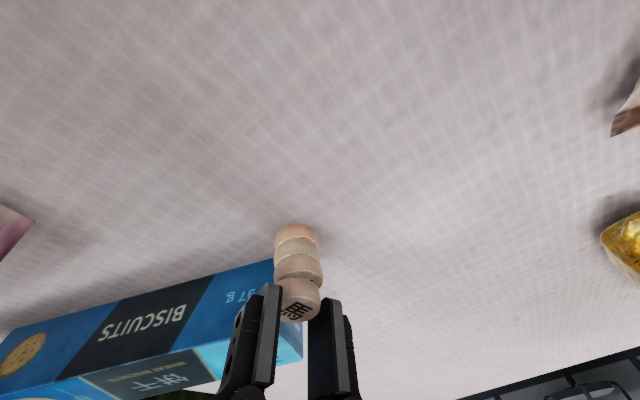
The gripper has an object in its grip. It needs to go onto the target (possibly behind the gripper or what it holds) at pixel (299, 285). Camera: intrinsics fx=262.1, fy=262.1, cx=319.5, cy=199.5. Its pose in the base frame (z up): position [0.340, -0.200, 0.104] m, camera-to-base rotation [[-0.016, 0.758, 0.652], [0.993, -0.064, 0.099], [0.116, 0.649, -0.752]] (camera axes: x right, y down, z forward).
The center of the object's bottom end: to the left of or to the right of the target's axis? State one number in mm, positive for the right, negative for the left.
-2.3
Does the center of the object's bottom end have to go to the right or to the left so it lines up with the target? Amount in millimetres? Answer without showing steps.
2.3 mm right
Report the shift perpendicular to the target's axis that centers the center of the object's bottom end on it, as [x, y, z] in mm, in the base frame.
[-1.4, 2.4, 0.0]
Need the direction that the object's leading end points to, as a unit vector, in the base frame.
[0.03, 0.06, -1.00]
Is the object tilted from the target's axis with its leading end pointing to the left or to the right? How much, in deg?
3 degrees right
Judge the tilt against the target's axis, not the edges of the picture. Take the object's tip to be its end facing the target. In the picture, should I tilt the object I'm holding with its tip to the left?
Yes
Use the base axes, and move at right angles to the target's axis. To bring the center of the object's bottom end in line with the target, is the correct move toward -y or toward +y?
+y
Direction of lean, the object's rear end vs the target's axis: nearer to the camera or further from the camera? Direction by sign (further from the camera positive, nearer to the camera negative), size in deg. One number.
-2
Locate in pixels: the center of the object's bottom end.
(294, 291)
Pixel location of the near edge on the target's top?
(298, 271)
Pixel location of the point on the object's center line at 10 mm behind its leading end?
(294, 310)
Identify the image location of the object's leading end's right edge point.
(319, 290)
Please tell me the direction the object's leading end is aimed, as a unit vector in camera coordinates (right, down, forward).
[-0.06, -0.63, 0.78]
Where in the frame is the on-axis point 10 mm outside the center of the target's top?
(300, 304)
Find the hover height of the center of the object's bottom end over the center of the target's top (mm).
2.2
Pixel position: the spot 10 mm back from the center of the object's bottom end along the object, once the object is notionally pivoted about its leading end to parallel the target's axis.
(295, 310)
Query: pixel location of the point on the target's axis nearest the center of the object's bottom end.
(299, 289)
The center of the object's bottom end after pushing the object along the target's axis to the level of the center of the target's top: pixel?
(294, 287)
